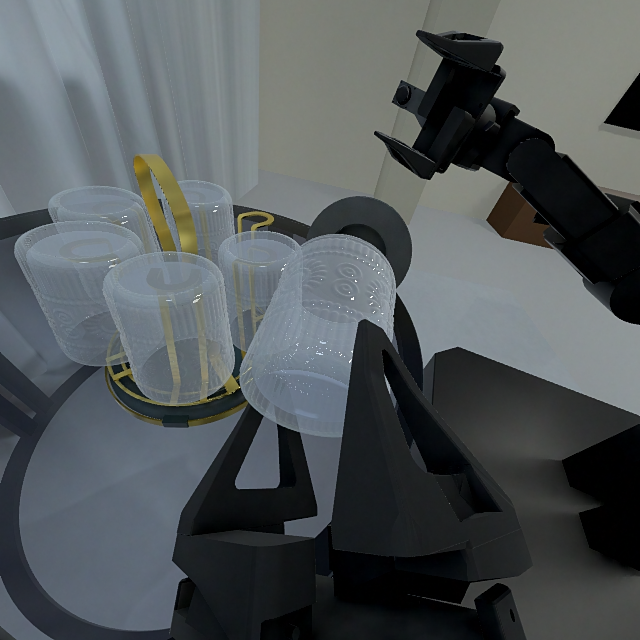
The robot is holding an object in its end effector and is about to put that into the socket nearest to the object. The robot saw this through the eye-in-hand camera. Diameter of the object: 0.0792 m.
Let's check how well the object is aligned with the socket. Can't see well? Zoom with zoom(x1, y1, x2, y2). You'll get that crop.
zoom(170, 160, 510, 500)
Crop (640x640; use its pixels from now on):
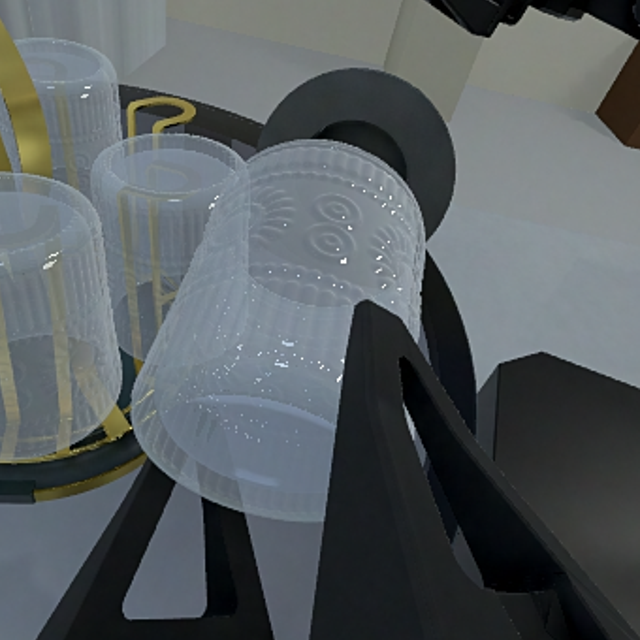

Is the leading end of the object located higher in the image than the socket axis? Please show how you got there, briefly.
Leading end at x=317, y=235, socket at x=349, y=179
Gap along the axis ≈ 190.6 mm
Pushed straight in, it lands at x=365, y=163
Its miss has a component of 16.3 px toward the top of the picture
Scale that way ≈ 1.4 px/mm
Offset = 16.3 / 1.4 = 11.6 mm
Answer: Yes

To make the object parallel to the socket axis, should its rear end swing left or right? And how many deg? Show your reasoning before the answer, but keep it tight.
Leading end at x=317, y=235
50 mm back along its center line: x=294, y=329
If it were straight, that would be at x=286, y=282
The difference has a component of 6.3 px right
At about 3.25 px/mm, that's 6.3 / 3.25 = 1.9 mm
Its rear end leans asin(1.9 / 50) = 2° that way, so its leading end points left
Answer: Left, 2°

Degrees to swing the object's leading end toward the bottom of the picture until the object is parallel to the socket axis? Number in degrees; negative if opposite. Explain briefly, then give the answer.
Leading end at x=317, y=235
50 mm back along its center line: x=294, y=329
If it were straight, that would be at x=286, y=282
The difference has a component of 49.6 px toward the bottom of the picture
At about 3.02 px/mm, that's 49.6 / 3.02 = 16.4 mm
Its rear end leans asin(16.4 / 50) = 19° that way, so its leading end points toward the top of the picture
Answer: 19

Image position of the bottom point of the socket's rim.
x=346, y=233

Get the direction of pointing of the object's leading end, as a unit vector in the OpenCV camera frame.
[0.19, -0.68, 0.71]

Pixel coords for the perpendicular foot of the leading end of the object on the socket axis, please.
x=290, y=262
